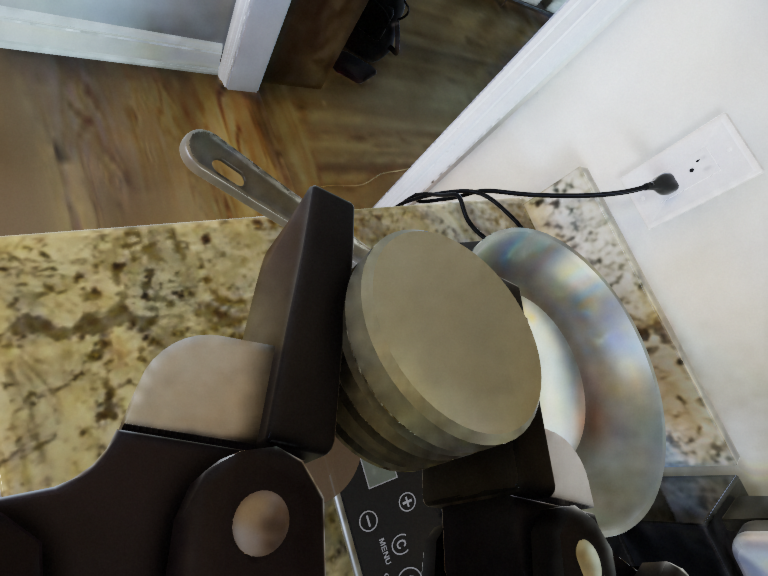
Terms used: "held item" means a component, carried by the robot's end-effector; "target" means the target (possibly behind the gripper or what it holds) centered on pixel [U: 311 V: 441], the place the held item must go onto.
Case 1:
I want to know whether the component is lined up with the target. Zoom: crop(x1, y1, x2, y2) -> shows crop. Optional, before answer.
crop(220, 246, 550, 576)
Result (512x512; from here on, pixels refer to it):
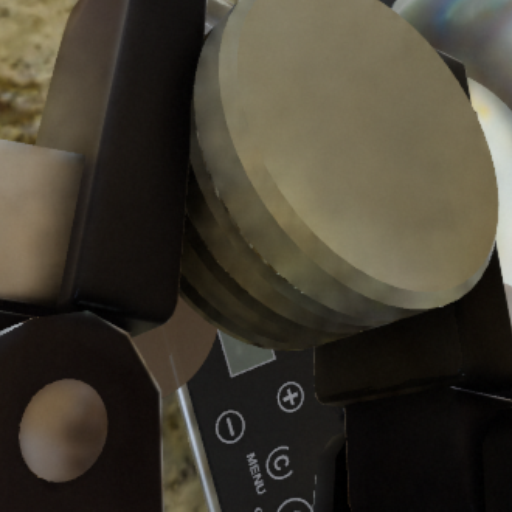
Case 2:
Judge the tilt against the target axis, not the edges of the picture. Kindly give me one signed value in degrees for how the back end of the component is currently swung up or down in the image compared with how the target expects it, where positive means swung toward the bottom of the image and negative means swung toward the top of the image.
-7°
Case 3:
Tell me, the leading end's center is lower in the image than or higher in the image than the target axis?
higher
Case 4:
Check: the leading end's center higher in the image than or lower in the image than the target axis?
higher
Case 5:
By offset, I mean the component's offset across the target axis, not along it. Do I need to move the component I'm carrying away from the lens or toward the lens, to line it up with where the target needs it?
I need to move it toward the lens.
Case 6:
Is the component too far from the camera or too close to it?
Too far from the camera, by 2.2 mm.
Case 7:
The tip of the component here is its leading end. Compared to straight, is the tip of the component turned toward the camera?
Yes
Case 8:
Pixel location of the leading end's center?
(266, 189)
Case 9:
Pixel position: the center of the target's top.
(141, 302)
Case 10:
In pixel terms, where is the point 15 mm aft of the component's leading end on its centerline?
(365, 126)
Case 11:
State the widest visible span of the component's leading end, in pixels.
311 px
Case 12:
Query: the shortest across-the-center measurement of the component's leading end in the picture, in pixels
230 px
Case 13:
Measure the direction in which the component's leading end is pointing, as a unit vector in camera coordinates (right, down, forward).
[-0.56, 0.49, 0.67]
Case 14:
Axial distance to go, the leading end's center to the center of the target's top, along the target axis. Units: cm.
3.45 cm
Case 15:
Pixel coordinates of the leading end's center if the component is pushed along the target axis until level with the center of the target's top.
(141, 241)
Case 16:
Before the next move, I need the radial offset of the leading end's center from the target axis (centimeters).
0.83 cm
